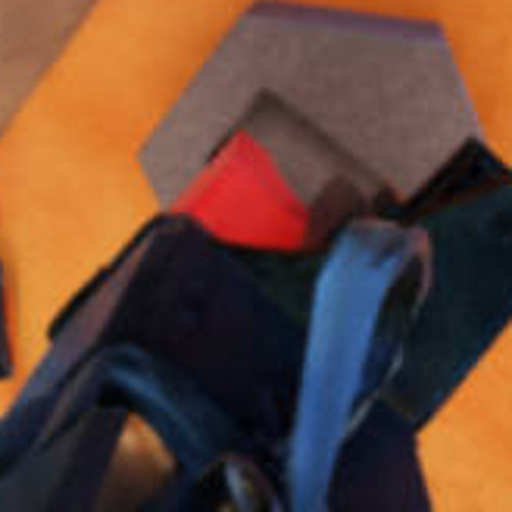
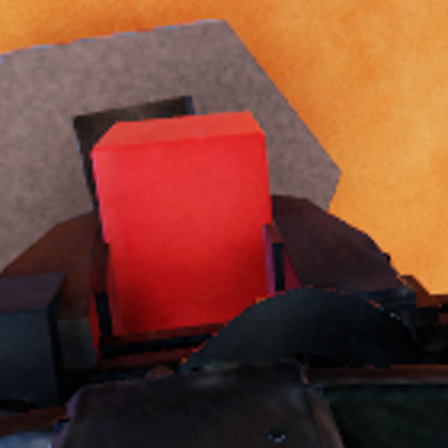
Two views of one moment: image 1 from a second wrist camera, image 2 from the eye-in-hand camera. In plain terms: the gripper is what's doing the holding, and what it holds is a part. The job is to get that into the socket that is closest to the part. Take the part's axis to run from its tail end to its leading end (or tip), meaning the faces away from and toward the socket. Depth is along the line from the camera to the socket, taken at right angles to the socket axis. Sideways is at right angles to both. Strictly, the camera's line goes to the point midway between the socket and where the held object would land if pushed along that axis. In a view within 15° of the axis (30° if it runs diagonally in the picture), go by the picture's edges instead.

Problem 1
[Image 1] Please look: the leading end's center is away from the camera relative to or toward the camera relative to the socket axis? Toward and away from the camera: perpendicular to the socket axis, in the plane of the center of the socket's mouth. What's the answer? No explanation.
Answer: away
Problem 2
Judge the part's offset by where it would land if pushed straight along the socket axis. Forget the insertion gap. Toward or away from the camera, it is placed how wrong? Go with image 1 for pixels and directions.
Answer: Too far away from the camera
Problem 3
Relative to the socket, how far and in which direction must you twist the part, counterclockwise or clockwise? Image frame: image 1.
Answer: Twist it 4.1° counterclockwise.
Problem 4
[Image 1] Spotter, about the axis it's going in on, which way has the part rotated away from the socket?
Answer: Clockwise
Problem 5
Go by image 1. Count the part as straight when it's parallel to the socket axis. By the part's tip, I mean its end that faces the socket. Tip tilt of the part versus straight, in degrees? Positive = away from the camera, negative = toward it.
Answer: +9.0°
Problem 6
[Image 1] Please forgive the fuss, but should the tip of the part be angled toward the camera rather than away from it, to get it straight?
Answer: Yes
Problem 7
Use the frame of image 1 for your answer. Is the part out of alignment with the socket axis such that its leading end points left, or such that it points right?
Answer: left
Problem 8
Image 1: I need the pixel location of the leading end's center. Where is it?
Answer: [291, 249]
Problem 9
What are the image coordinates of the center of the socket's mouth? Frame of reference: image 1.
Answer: [316, 190]
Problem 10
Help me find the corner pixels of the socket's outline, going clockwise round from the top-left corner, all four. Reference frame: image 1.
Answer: [264, 85], [438, 220], [367, 291], [202, 162]
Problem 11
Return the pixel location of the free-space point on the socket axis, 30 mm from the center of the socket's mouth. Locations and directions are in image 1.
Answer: [304, 243]
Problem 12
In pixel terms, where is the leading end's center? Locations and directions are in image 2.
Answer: [197, 245]
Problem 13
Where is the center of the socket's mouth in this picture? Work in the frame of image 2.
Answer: [155, 216]
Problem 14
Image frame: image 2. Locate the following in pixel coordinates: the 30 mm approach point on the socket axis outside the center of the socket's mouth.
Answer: [174, 256]
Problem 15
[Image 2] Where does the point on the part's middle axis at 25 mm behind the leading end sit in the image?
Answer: [197, 291]
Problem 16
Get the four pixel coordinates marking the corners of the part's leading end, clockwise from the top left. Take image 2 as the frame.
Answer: [112, 122], [250, 110], [271, 353], [147, 370]
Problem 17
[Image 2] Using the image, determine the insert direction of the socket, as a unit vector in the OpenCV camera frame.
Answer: [-0.31, -0.23, 0.92]
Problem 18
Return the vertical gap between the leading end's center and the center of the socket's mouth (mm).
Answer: 26 mm
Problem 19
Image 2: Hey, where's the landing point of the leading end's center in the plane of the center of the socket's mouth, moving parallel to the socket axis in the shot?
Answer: [178, 213]
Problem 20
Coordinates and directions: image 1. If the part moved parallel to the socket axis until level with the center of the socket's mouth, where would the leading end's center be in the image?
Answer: [302, 203]
